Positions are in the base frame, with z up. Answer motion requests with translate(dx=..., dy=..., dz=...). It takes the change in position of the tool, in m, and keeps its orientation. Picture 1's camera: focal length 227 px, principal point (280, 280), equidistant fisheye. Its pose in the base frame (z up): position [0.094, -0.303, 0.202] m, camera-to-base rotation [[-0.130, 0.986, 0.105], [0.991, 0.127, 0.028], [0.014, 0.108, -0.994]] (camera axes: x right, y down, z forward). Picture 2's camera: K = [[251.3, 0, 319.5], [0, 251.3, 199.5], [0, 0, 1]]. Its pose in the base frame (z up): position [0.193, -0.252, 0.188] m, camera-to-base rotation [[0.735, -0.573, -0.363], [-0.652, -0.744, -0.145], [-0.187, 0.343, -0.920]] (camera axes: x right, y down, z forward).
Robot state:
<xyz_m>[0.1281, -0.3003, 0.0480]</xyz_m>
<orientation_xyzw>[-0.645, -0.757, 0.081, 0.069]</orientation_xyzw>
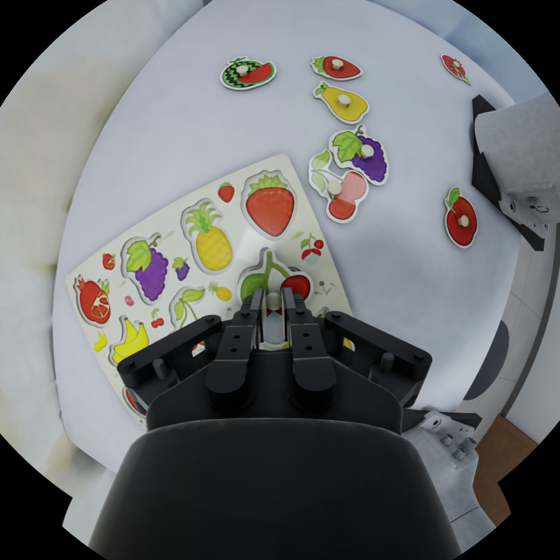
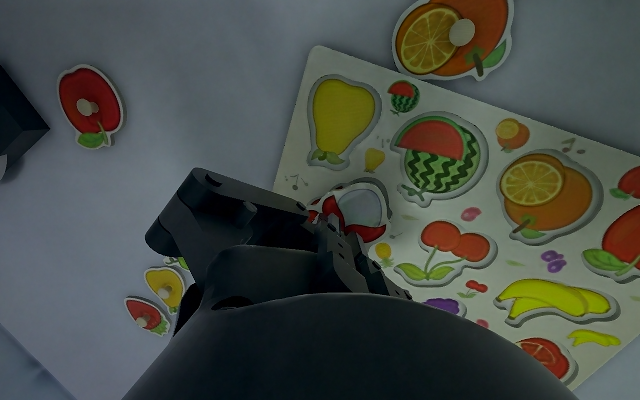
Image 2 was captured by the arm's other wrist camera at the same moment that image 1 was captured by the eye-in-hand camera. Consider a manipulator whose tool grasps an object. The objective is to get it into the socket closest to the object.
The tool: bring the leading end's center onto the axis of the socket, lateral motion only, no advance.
translate(dx=-0.0003, dy=-0.0039, dz=0.0000)

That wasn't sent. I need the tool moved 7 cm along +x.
translate(dx=0.0700, dy=0.0000, dz=0.0000)
